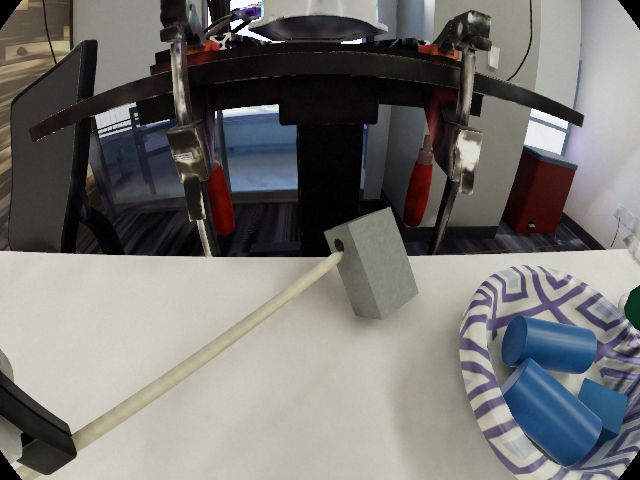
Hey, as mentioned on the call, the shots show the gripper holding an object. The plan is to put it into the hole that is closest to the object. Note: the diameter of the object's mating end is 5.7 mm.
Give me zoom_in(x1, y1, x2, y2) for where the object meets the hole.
zoom_in(290, 180, 390, 280)
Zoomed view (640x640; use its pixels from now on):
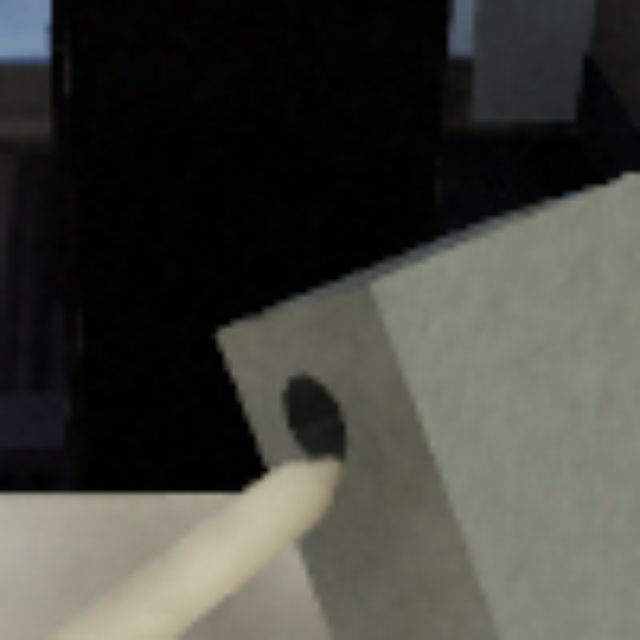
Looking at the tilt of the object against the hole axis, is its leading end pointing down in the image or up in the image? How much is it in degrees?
up, 8.6°
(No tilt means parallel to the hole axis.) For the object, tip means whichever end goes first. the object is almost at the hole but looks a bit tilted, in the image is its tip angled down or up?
its tip is angled up.
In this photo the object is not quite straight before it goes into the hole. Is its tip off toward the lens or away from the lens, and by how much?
Away from the lens, 10.8°
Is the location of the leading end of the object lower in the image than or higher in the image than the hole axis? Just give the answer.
lower
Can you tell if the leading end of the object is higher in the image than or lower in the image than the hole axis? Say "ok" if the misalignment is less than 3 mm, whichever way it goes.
lower
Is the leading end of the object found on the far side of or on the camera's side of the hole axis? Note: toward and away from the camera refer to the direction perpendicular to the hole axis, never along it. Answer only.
camera's side
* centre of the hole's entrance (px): (314, 420)
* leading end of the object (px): (332, 467)
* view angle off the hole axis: 57.5°
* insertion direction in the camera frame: [0.80, -0.34, 0.49]
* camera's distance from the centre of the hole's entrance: 14.4 cm
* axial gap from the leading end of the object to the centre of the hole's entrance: 2 mm
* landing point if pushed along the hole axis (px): (349, 459)
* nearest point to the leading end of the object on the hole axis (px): (297, 428)
